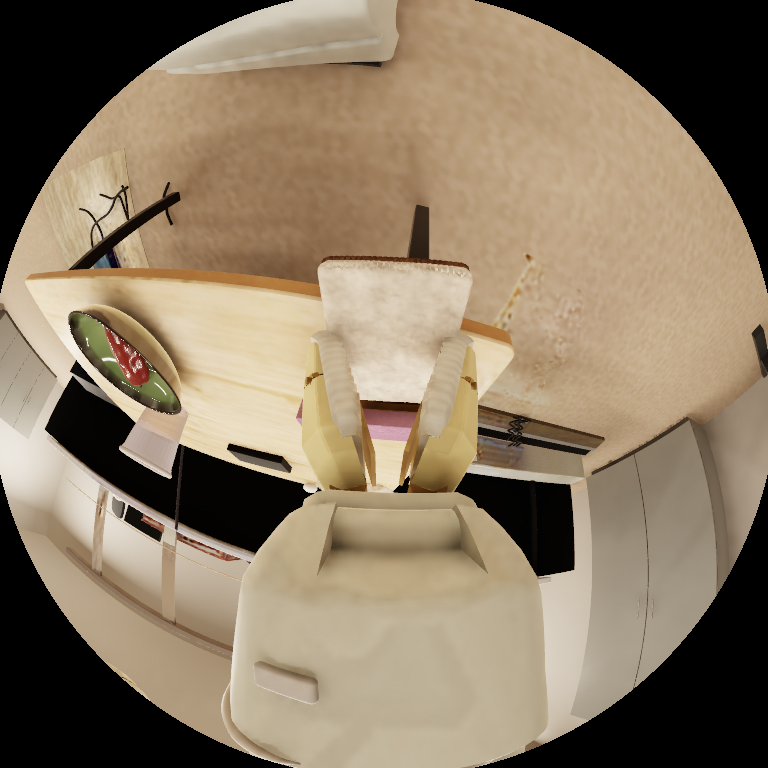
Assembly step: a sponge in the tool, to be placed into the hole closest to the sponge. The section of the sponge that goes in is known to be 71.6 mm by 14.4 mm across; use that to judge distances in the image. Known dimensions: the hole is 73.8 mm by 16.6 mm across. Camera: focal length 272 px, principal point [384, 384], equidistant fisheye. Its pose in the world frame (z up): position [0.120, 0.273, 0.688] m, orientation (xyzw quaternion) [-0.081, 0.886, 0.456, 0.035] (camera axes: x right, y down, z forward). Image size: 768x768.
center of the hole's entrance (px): [390, 401]
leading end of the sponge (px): [389, 395]
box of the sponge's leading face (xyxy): [341, 385, 436, 404]
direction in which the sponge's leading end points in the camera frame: [-0.01, 0.60, 0.80]
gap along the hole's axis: 7.9 mm
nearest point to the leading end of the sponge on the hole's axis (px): [389, 395]
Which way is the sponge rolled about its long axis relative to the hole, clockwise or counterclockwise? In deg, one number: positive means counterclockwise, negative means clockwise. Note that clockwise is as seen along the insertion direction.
6
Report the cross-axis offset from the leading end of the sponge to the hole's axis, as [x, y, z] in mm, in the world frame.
[0.0, 0.0, -0.1]
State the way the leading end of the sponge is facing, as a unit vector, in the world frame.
[-0.10, 0.99, 0.02]
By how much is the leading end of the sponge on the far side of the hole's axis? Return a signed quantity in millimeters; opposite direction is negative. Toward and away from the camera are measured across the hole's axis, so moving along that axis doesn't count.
-0.1
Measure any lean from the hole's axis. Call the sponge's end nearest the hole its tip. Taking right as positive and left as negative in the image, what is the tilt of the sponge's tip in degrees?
-7°
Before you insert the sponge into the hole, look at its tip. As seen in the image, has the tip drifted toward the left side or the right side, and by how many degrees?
The left side, 7 degrees
